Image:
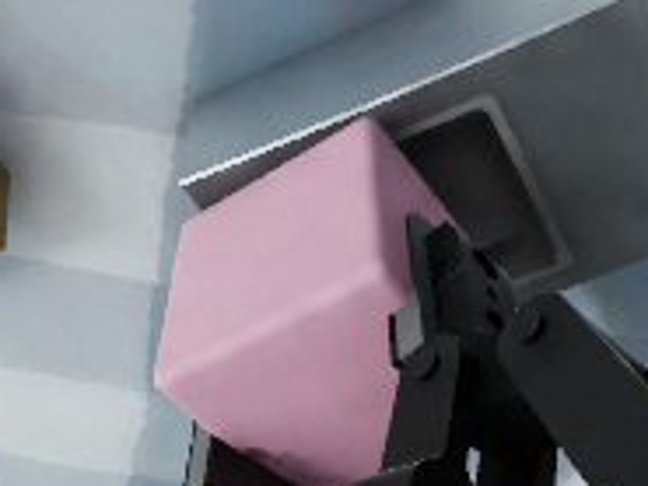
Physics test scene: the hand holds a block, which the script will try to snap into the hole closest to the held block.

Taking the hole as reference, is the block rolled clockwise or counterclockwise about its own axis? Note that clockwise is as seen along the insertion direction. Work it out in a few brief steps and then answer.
Across its leading end, its midline runs from [248, 291] to [433, 190]
Matched to the hole, that would run from [240, 282] to [440, 201]
So it's rolled about 8° counterclockwise
Answer: Counterclockwise
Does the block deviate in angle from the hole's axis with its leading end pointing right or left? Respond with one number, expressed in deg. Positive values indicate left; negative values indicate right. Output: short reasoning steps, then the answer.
Leading end at [337, 243]
30 mm back along its center line: [340, 338]
If it were straight, that would be at [339, 349]
The difference has a component of 1.6 px right
At about 5.19 px/mm, that's 1.6 / 5.19 = 0.3 mm
Its tail end leans asin(0.3 / 30) = 1° that way, so its leading end points left
Answer: 1
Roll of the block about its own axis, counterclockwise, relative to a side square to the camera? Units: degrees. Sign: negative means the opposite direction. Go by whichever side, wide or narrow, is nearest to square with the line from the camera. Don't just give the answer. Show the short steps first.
Across its leading end, its midline runs from [248, 291] to [433, 190]
Square to the camera, that would run from [226, 246] to [449, 239]
So it's rolled about 33° counterclockwise
Answer: 33
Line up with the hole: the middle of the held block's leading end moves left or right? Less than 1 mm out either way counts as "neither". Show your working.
Leading end at [337, 243], hole at [420, 231]
Gap along the axis ≈ 3.7 mm
Pushed straight in, it lands at [337, 232]
Its miss has a component of 82.5 px left
Scale that way ≈ 4.55 px/mm
Offset = 82.5 / 4.55 = 18.1 mm
Answer: Right
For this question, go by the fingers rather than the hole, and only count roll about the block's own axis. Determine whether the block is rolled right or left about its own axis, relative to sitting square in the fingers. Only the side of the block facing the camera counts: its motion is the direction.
Right
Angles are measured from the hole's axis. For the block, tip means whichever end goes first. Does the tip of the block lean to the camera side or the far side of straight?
It leans to the far side, by 6°.
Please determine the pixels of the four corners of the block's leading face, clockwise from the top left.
[180, 221], [369, 109], [489, 262], [311, 354]
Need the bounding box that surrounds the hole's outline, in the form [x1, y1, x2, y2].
[263, 105, 562, 333]
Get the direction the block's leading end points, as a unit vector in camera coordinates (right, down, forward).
[0.03, -0.42, 0.90]
